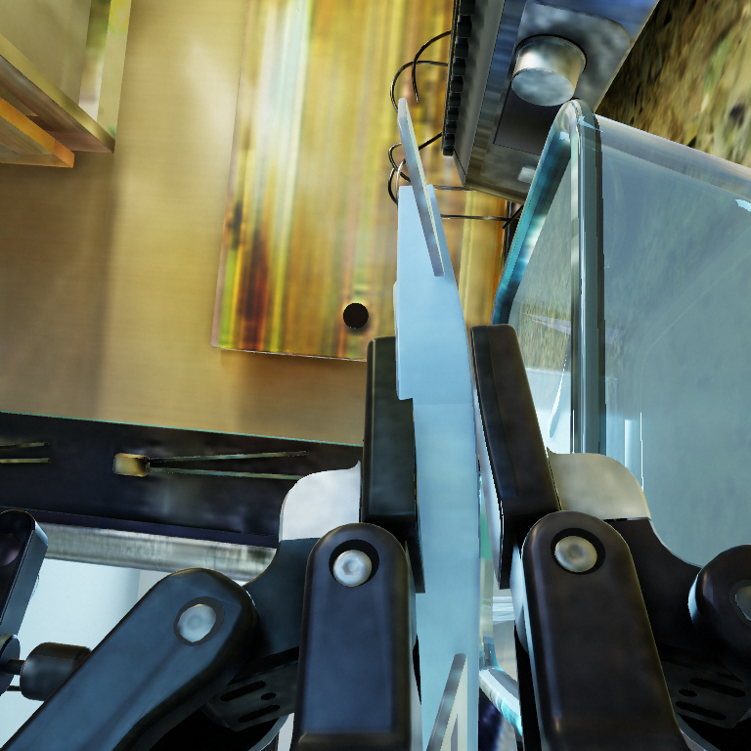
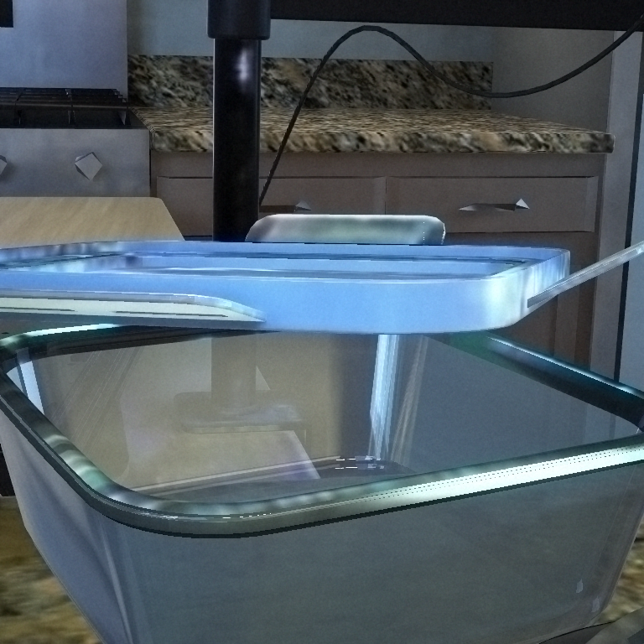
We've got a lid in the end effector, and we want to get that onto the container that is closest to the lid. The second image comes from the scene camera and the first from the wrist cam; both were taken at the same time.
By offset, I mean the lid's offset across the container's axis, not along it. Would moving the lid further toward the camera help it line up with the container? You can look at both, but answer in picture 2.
Yes

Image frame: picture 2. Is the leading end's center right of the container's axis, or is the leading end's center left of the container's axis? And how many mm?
left, 17 mm

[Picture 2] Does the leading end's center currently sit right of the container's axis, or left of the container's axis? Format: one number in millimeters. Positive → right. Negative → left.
-17

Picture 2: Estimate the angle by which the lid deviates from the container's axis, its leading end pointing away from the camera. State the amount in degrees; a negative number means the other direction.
-7

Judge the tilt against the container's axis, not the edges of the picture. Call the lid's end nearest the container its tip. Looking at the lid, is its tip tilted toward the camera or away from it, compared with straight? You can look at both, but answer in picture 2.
toward

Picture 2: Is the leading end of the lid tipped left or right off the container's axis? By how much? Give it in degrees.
right, 1°
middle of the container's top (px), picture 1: (509, 436)
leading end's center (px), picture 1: (447, 497)
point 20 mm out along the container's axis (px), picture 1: (448, 430)
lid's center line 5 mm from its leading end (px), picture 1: (431, 497)
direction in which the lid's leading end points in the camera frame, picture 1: [1.00, -0.04, -0.06]
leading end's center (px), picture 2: (246, 294)
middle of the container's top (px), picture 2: (306, 375)
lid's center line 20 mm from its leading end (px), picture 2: (246, 225)
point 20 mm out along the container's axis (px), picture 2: (308, 306)
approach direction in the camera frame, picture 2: [-0.02, 0.97, 0.23]
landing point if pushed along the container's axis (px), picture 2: (245, 358)
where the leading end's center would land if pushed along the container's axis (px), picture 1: (510, 503)
